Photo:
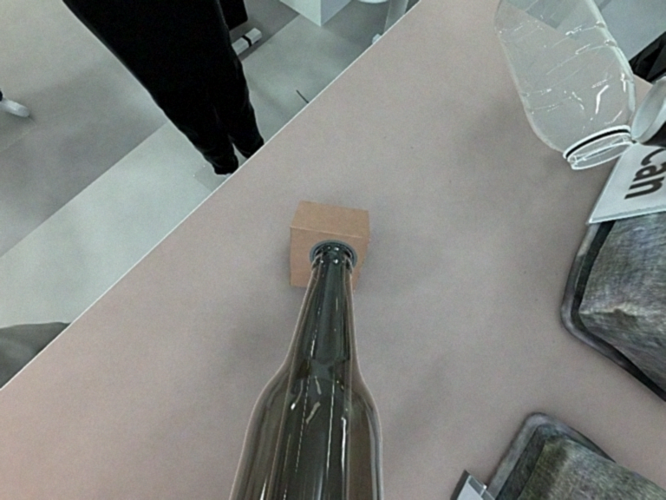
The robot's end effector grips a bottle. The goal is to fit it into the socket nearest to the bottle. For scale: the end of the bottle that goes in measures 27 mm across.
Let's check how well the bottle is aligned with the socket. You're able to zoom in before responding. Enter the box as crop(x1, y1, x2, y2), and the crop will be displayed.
crop(230, 230, 480, 480)
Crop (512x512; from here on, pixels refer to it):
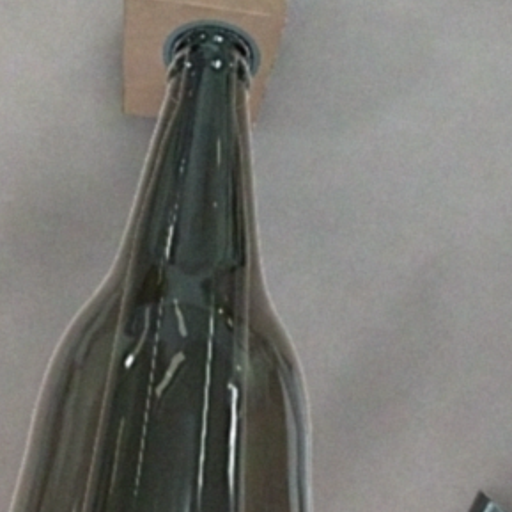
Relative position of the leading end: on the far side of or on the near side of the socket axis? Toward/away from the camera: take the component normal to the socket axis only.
near side
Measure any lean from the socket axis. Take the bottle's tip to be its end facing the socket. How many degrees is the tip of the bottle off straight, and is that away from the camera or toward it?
5°, toward the camera
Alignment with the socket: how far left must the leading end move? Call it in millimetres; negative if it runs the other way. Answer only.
0
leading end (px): (211, 53)
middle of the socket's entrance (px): (211, 58)
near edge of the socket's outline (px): (214, 25)
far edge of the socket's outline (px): (207, 87)
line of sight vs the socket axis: 43°
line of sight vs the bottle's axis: 48°
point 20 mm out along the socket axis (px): (206, 101)
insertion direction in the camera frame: [0.08, -0.66, 0.75]
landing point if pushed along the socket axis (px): (212, 44)
